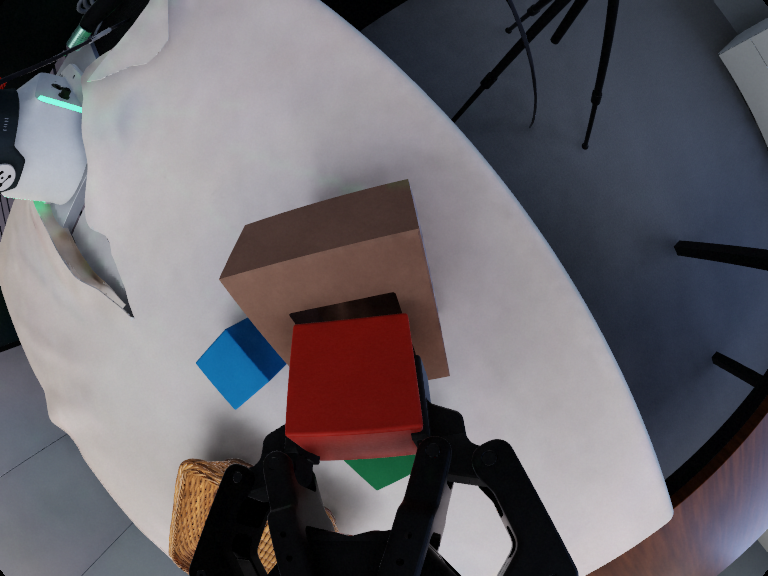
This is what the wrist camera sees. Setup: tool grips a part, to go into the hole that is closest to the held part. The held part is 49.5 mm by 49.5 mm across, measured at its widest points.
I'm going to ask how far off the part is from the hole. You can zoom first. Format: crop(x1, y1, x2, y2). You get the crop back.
crop(210, 200, 460, 450)
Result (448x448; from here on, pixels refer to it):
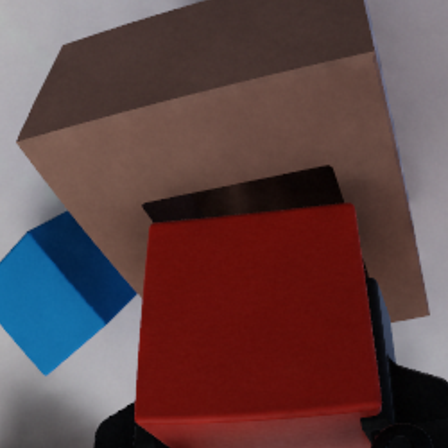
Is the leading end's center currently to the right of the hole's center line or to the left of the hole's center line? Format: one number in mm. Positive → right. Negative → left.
0.5
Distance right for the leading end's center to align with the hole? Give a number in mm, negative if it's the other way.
-0.5
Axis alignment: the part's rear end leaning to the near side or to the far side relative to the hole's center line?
Far side
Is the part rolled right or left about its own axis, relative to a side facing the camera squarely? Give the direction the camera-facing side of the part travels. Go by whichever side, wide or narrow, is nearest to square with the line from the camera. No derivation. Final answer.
Left
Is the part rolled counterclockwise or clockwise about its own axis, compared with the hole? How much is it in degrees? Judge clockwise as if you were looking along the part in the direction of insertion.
Clockwise, 9 degrees
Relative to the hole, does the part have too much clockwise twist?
Yes.
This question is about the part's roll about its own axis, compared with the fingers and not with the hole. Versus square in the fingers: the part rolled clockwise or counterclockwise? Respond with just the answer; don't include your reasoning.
Clockwise
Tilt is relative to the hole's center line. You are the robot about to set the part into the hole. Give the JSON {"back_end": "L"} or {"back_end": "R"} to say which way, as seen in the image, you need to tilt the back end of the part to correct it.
{"back_end": "L"}
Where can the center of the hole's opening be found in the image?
x=263, y=245
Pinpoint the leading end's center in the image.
x=264, y=263
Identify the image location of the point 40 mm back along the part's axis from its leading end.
x=270, y=407
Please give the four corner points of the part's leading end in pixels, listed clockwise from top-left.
x=147, y=220, x=354, y=199, x=358, y=295, x=197, y=310
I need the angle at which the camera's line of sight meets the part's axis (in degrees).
60 degrees
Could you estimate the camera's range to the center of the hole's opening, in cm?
16.2 cm
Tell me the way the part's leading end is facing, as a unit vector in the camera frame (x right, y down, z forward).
[-0.07, -0.76, 0.65]
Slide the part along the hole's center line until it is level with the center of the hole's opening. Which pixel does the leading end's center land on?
x=264, y=245
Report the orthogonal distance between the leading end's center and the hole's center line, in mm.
0.5 mm
